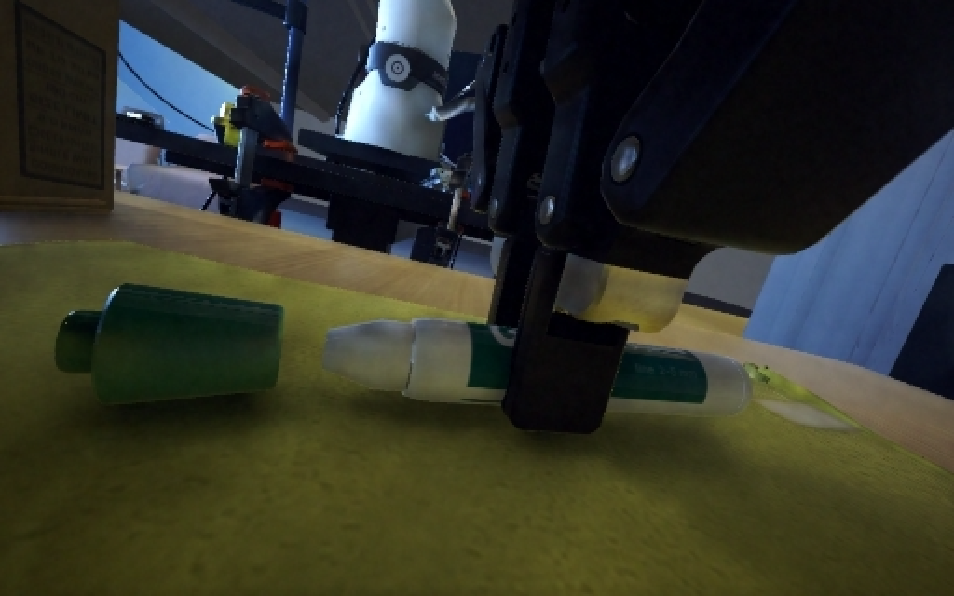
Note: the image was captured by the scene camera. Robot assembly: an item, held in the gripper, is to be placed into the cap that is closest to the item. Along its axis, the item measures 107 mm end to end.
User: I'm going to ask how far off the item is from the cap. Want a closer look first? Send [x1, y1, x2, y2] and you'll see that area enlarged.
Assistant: [170, 150, 530, 510]
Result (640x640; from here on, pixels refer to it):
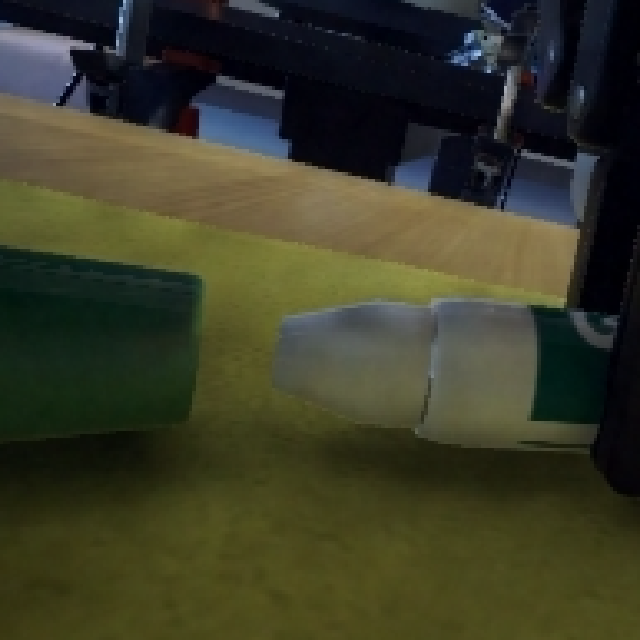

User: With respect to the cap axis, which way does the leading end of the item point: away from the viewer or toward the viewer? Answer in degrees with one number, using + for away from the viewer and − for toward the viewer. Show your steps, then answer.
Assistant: Leading end at (277, 352)
30 mm back along its center line: (532, 376)
If it were straight, that would be at (511, 359)
The difference has a component of 28.1 px toward the viewer
At about 3.83 px/mm, that's 28.1 / 3.83 = 7.3 mm
Its back end leans asin(7.3 / 30) = 14° that way, so its leading end points away from the viewer
Answer: 14

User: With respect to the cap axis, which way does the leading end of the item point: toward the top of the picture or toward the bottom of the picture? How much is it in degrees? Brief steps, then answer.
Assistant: Leading end at (277, 352)
30 mm back along its center line: (532, 376)
If it were straight, that would be at (511, 359)
The difference has a component of 16.3 px toward the bottom of the picture
At about 7.7 px/mm, that's 16.3 / 7.7 = 2.1 mm
Its back end leans asin(2.1 / 30) = 4° that way, so its leading end points toward the top of the picture
Answer: Up, 4 degrees
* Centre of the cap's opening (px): (193, 348)
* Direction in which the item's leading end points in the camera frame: [-0.94, -0.14, -0.30]
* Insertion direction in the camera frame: [-0.84, -0.10, -0.53]
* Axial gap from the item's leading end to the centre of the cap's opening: 8.2 mm
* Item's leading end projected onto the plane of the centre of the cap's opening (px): (195, 350)
